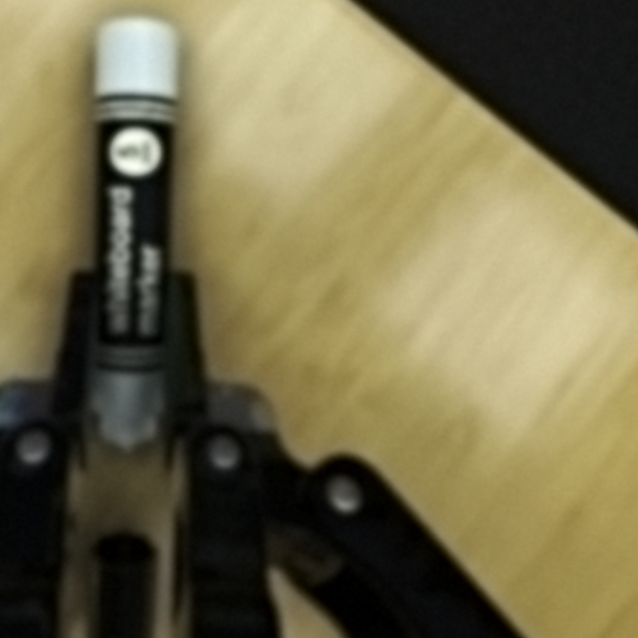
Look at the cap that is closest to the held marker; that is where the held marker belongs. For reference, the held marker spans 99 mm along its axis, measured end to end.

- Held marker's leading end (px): (127,449)
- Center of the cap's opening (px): (123,549)
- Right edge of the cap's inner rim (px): (151,550)
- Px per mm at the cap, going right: 4.2
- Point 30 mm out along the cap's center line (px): (128,424)
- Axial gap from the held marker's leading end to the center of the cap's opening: 23.2 mm
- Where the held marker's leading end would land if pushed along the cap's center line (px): (123,545)
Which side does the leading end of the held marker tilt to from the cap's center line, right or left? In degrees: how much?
1° right
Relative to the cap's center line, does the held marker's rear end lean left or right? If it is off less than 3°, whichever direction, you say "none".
none
